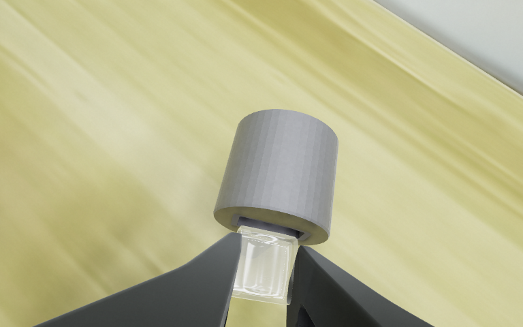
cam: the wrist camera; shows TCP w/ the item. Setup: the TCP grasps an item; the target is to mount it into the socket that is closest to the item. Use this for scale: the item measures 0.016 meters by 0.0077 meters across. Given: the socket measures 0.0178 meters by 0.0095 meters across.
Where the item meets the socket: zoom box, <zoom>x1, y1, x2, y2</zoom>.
<zoom>200, 187, 340, 327</zoom>
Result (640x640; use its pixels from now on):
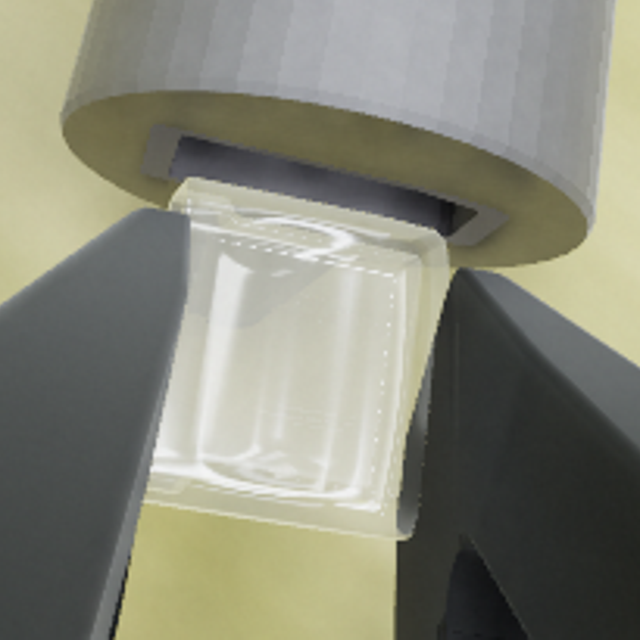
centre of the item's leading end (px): [309, 210]
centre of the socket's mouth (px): [319, 191]
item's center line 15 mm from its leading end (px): [271, 486]
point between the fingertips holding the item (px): [298, 340]
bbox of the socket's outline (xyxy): [169, 138, 478, 236]
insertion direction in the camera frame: [0.19, -0.87, 0.45]
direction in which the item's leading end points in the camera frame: [0.14, -0.89, 0.43]
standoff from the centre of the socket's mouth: 2 mm
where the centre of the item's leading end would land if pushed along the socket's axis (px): [314, 182]
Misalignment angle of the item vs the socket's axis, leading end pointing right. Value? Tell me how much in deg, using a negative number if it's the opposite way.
-3
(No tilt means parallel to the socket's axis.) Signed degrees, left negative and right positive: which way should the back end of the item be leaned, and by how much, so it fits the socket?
-3°
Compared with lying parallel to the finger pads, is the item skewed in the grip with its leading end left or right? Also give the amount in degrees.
left, 1°
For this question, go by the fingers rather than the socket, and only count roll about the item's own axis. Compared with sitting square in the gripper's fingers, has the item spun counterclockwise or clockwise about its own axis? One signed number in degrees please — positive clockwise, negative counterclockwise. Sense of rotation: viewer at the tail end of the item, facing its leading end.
6
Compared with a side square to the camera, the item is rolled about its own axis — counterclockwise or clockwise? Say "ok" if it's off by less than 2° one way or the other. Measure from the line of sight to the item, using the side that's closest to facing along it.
clockwise
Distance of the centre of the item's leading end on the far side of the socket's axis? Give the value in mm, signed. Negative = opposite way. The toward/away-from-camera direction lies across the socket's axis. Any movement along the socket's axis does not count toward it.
-2
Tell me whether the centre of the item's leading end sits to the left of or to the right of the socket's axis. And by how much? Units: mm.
0 mm
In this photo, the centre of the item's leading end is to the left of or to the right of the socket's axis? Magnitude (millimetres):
0 mm
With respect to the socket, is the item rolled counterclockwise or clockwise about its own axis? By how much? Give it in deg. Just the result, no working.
clockwise, 5°
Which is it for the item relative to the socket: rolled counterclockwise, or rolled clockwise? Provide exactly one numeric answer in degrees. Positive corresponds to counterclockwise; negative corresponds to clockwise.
-5
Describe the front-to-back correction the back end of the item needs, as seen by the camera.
Leaning toward the camera
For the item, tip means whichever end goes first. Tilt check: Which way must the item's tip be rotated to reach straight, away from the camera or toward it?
The tip must be rotated 2° away from the camera.
